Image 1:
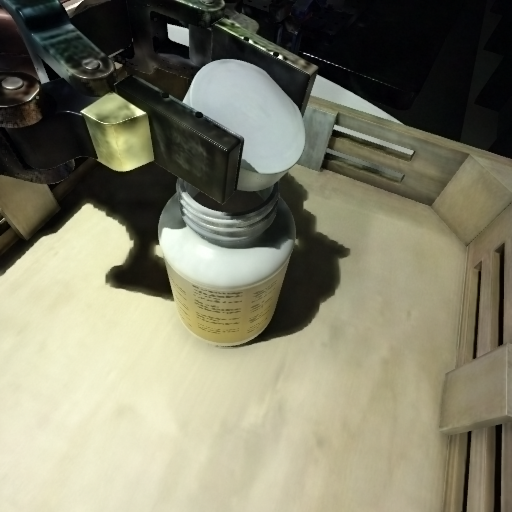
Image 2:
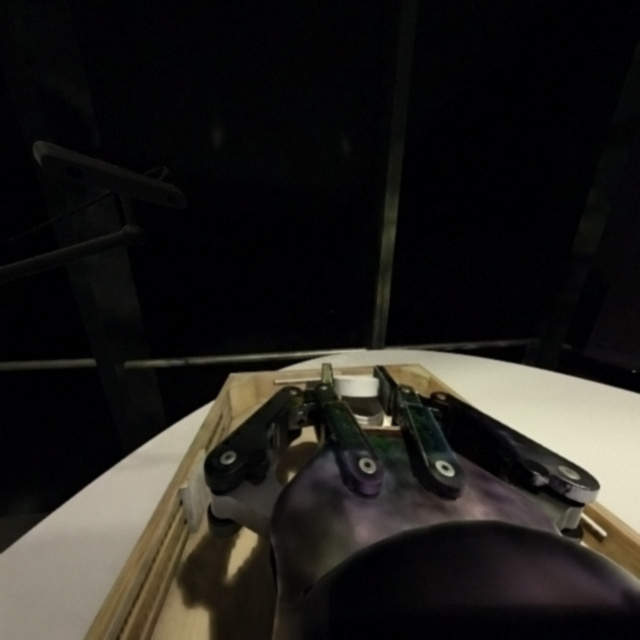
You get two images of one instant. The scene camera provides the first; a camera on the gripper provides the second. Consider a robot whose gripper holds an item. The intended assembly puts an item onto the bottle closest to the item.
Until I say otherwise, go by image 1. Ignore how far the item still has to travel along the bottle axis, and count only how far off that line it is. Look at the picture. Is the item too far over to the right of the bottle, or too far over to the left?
right
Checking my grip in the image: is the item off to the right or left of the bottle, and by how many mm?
Right, 1.9 mm
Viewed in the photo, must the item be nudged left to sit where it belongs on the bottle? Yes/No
Yes
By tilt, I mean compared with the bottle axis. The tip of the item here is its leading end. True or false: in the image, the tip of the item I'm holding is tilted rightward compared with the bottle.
False
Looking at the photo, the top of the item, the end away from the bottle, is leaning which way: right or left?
right
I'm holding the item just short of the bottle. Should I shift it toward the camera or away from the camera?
I should shift it toward the camera.
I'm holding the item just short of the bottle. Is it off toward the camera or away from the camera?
It's off away from the camera.
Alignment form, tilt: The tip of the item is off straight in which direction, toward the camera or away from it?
The tip is off straight by 16.3° away from the camera.
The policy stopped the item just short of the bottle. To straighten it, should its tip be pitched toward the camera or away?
Its tip should be pitched toward the camera.
